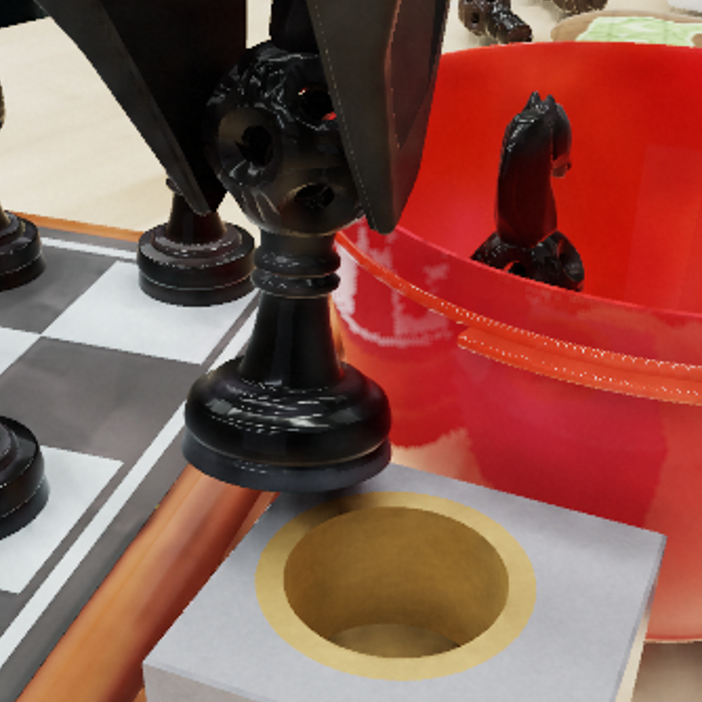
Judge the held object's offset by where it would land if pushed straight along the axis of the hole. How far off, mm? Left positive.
16 mm
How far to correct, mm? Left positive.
-16 mm
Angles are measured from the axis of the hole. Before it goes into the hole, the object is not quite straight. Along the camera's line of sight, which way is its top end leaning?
Away from the camera
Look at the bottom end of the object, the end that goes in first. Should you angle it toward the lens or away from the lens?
away
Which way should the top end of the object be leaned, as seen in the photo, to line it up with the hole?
Left
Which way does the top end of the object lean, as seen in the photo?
Right
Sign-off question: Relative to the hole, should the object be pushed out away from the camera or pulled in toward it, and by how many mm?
In toward the camera, 18 mm
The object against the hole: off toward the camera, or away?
away
